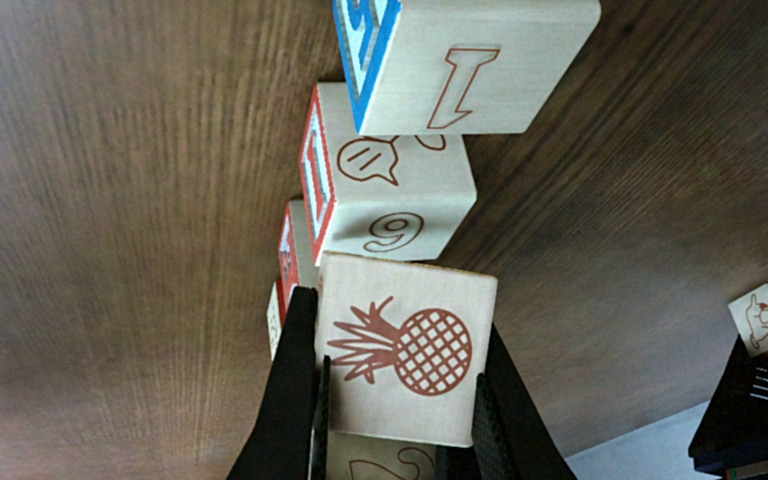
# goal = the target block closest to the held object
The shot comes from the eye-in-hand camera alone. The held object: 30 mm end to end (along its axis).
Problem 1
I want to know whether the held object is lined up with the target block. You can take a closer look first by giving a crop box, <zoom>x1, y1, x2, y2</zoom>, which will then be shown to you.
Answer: <zoom>160, 60, 580, 480</zoom>
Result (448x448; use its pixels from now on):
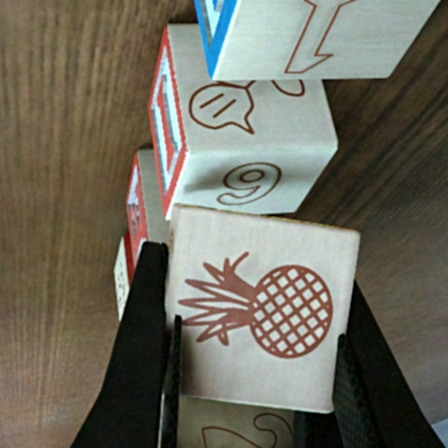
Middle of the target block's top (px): x=247, y=187
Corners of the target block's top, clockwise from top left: x=185, y=153, x=341, y=146, x=295, y=214, x=163, y=223
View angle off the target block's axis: 65°
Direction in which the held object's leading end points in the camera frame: [0.15, -0.99, 0.02]
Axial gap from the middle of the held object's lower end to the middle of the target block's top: 11.6 mm
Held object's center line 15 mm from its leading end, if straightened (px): x=275, y=295
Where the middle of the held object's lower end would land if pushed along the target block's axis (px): x=247, y=158

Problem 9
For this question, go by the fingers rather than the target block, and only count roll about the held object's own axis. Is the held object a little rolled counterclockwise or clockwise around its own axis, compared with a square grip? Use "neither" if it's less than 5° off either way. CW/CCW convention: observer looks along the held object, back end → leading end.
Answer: neither

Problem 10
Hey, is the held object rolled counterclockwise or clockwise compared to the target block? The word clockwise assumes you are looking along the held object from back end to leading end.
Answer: Counterclockwise

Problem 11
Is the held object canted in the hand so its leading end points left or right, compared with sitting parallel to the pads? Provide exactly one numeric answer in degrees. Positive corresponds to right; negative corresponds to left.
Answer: 1

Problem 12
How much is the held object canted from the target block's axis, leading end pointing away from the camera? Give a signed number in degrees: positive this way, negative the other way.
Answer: -23

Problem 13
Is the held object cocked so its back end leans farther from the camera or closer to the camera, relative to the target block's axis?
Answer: Farther

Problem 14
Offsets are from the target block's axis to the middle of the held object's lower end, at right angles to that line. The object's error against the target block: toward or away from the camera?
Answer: Toward

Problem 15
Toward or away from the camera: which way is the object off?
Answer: Toward the camera

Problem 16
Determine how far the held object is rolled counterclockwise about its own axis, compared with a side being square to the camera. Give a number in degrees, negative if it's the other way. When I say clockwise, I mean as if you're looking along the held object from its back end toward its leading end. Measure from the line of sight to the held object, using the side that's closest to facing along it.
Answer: -9
